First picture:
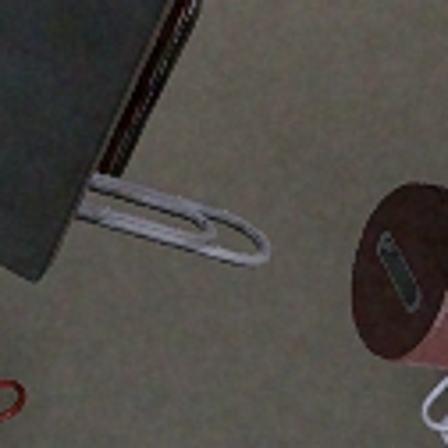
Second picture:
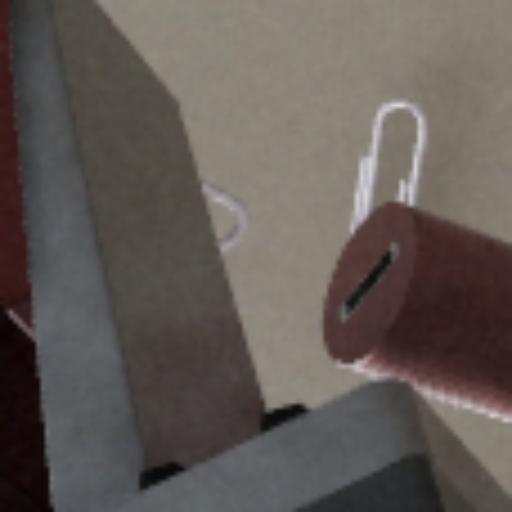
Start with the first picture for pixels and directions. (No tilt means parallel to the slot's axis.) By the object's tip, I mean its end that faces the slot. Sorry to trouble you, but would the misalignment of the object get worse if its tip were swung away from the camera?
No
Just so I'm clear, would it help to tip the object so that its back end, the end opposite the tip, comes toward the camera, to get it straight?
Yes
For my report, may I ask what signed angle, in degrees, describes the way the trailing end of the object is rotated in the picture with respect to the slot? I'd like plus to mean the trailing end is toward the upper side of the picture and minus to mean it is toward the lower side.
+6°
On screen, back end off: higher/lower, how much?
Higher, 6°
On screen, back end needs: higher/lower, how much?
Lower, 6°
